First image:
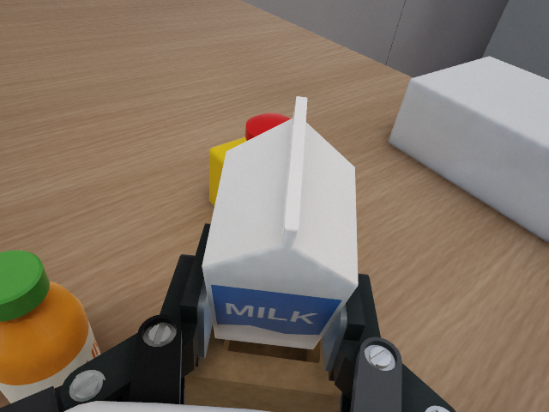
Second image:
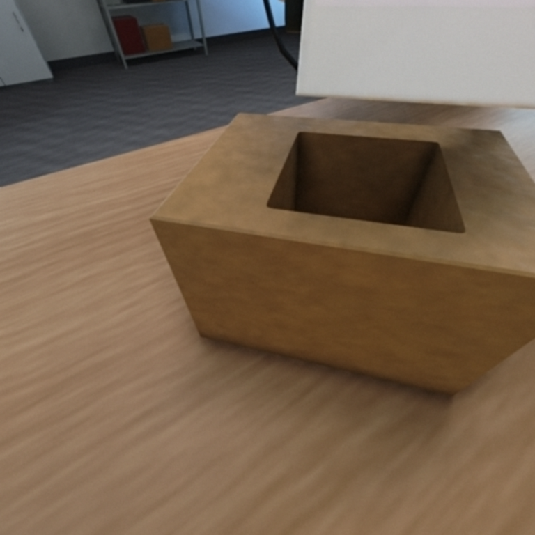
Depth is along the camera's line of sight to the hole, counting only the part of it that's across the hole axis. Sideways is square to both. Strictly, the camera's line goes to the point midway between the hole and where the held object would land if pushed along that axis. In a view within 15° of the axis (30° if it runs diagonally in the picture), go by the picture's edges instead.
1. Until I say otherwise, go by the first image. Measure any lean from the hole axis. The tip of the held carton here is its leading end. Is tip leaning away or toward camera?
away

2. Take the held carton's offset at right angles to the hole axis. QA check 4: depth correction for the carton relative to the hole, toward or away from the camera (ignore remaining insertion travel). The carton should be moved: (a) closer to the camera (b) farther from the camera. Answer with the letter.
b

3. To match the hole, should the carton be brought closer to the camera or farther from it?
Farther

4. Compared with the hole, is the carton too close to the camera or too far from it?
Too close

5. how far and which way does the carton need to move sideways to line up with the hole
4.3 mm right
